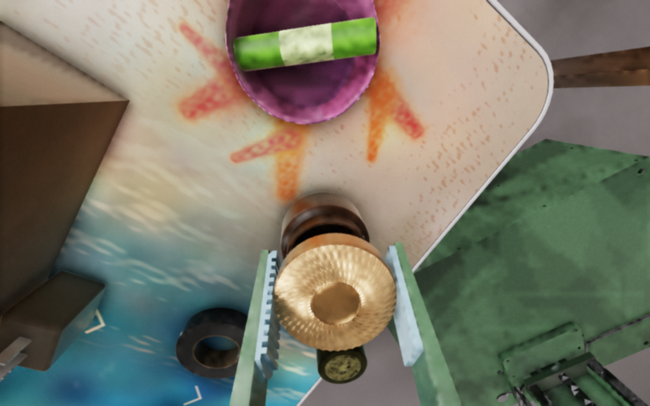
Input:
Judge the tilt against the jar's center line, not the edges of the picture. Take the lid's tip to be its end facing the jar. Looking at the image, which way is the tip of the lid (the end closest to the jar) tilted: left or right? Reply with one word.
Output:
right

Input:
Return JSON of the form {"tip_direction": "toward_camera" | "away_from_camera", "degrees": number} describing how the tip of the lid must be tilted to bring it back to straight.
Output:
{"tip_direction": "toward_camera", "degrees": 7}
